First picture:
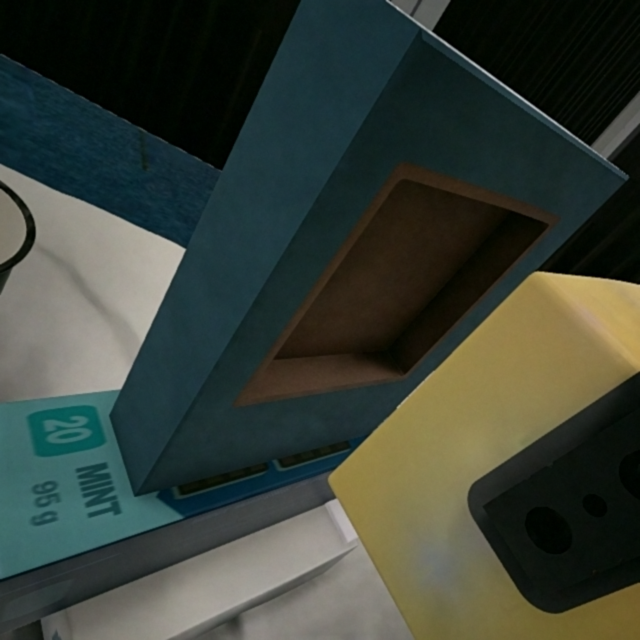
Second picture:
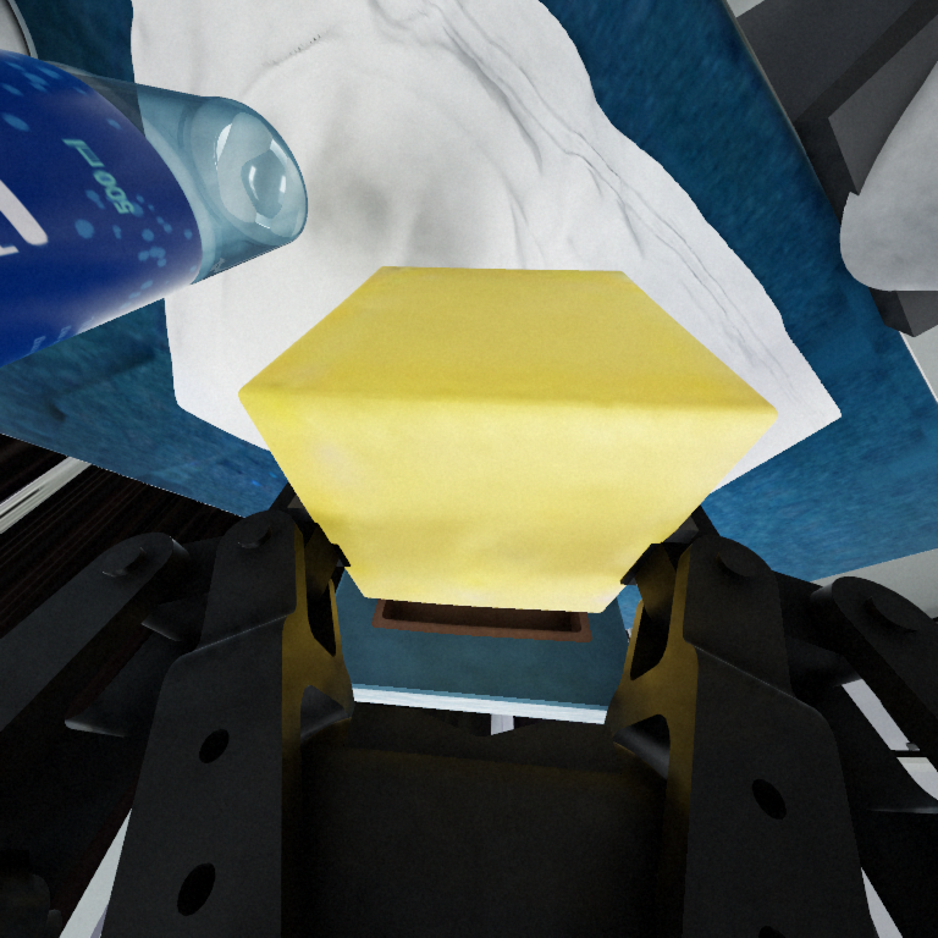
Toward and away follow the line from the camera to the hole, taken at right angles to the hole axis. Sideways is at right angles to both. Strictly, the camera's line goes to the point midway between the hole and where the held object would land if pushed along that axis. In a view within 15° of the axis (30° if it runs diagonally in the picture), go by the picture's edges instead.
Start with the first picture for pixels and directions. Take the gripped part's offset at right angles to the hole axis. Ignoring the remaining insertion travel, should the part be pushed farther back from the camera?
Yes.
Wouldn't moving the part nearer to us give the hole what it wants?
No
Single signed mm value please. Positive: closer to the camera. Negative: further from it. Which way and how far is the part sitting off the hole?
3
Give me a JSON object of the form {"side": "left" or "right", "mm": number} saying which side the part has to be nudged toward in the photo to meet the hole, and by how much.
{"side": "left", "mm": 7}
